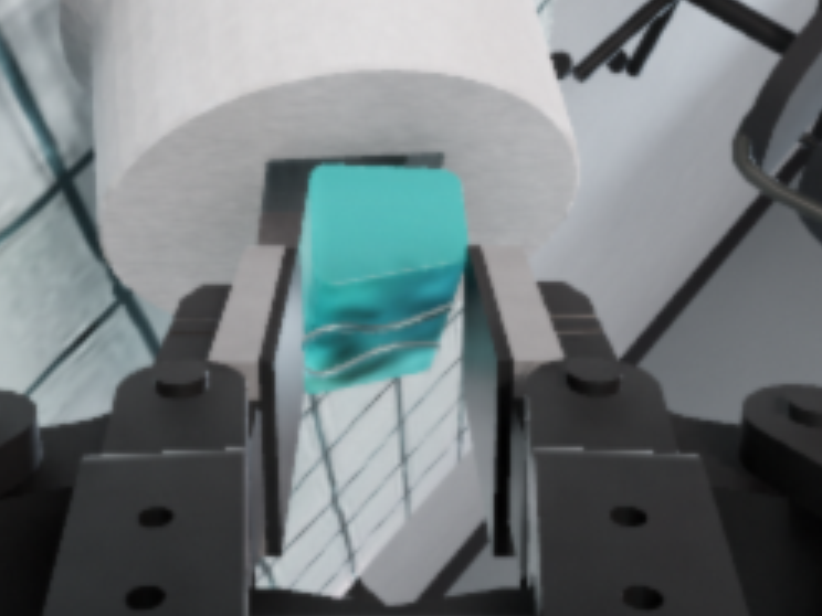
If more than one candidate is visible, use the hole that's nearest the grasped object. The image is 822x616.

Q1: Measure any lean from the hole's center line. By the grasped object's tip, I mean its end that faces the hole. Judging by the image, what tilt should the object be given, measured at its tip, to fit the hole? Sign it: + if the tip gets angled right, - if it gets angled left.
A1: -5.3°

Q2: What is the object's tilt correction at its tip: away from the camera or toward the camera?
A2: The tip needs 4.2° toward the camera.

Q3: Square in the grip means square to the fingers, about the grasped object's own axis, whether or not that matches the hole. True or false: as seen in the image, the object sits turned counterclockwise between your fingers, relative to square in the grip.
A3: False

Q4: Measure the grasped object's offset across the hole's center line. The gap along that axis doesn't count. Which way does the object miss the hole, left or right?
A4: right
